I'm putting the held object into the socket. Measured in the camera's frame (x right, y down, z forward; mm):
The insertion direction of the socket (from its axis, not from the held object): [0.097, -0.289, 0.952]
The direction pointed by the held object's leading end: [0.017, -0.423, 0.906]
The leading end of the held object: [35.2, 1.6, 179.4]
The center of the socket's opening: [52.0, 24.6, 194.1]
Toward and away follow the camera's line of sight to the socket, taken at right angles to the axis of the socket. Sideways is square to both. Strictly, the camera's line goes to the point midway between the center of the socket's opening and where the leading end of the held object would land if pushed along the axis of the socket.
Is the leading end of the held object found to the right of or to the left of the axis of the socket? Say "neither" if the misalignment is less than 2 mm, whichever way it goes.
left

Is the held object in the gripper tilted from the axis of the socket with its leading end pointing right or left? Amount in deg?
left, 1°

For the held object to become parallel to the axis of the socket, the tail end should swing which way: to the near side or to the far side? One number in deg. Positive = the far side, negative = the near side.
-9

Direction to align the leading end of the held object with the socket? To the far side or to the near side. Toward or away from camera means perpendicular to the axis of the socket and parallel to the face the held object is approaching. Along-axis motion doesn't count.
far side
